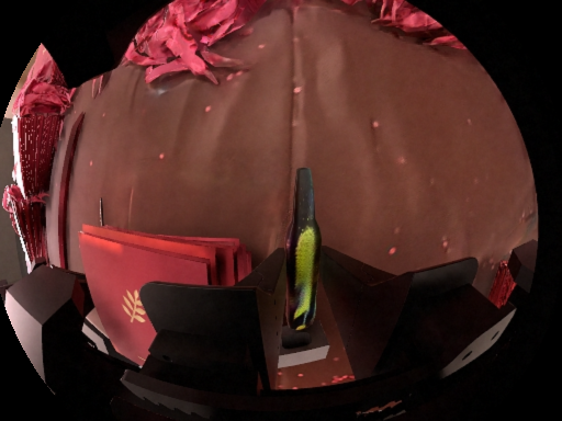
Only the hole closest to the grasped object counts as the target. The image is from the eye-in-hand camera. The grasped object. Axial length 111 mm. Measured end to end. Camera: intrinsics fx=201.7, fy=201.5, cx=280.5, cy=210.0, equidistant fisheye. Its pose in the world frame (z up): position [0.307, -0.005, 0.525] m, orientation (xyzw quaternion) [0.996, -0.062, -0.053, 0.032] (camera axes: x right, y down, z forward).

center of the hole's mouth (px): (296, 340)

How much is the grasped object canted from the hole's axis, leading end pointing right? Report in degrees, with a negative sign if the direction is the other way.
0
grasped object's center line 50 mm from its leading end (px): (302, 277)

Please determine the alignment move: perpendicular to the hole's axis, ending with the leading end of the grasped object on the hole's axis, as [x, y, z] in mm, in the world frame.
[-2.5, -3.5, 10.6]
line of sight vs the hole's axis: 29°

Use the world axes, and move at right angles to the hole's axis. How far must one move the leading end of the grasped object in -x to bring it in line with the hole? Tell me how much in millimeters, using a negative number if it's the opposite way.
3
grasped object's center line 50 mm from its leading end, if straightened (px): (303, 278)
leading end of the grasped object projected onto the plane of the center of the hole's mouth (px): (299, 327)

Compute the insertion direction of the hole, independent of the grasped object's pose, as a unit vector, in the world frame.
[-0.13, -0.93, -0.33]
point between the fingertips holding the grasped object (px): (298, 256)
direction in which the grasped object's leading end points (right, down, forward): [0.03, 0.92, 0.38]

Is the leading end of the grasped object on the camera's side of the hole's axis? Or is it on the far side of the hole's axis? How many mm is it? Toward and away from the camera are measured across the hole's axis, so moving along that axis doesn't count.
far side, 11 mm

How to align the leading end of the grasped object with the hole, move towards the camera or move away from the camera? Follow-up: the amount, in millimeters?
towards, 11 mm
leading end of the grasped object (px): (299, 327)

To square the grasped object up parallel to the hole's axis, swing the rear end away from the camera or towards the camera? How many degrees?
towards, 1°
